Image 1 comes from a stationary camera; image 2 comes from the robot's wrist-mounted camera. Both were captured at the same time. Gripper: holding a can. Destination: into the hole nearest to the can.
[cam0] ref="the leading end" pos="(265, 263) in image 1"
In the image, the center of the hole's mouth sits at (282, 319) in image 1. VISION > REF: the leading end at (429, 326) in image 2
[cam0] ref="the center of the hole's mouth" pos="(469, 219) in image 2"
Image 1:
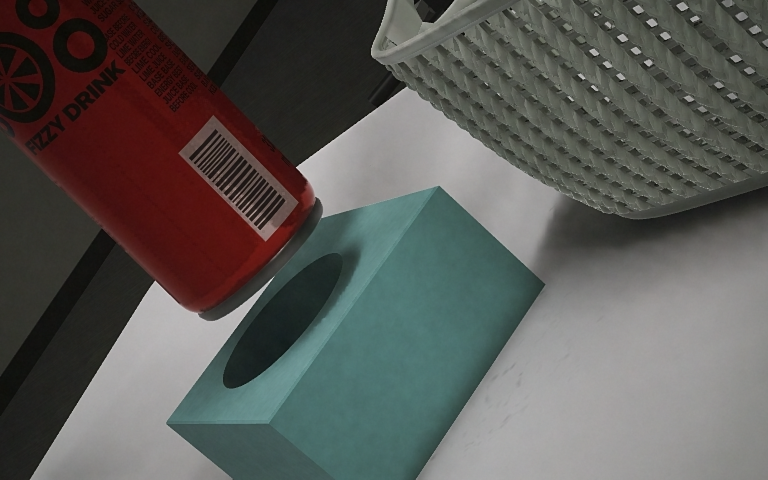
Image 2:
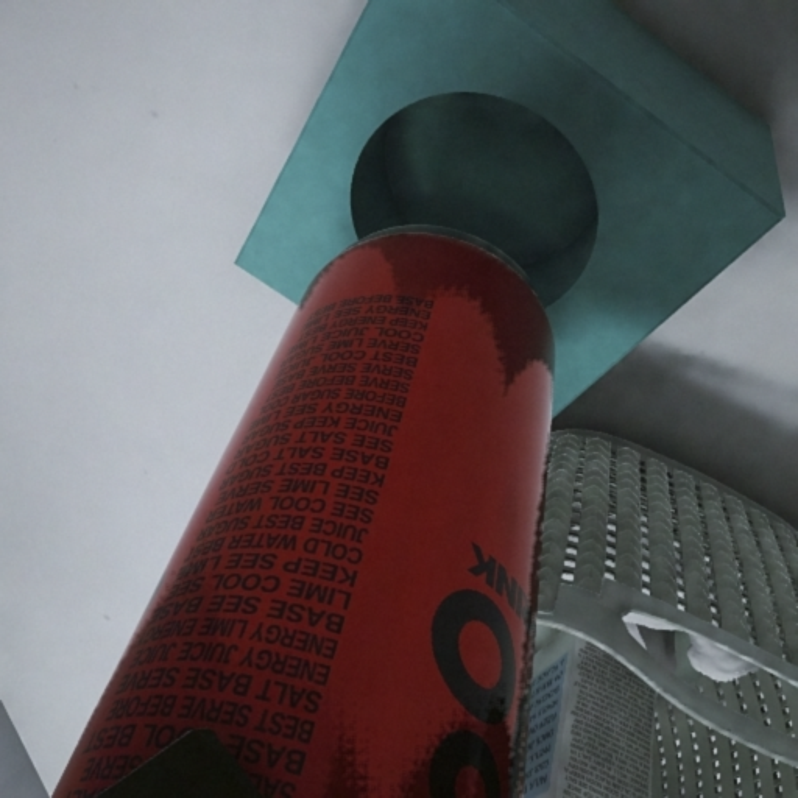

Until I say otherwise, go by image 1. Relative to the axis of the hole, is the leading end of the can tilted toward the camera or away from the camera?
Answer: Toward
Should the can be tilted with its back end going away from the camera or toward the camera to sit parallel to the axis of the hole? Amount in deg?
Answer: Toward, 3°
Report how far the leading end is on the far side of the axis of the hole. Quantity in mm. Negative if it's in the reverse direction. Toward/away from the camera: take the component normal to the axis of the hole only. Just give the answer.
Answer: -14.1
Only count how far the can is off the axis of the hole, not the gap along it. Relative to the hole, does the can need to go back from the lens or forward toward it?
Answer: Back from the lens, 14.1 mm.
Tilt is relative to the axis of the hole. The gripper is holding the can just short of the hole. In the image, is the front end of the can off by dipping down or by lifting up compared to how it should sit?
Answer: down
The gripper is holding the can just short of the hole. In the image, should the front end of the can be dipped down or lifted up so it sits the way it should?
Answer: up
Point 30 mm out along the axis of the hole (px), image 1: (215, 262)
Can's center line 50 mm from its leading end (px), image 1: (155, 152)
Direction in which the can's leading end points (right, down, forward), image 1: [0.68, 0.70, 0.22]
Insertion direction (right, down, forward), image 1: [0.71, 0.64, 0.28]
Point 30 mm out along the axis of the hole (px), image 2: (437, 288)
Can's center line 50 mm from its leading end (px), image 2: (384, 489)
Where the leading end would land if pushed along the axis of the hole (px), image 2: (450, 280)
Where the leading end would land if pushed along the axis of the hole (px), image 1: (311, 303)
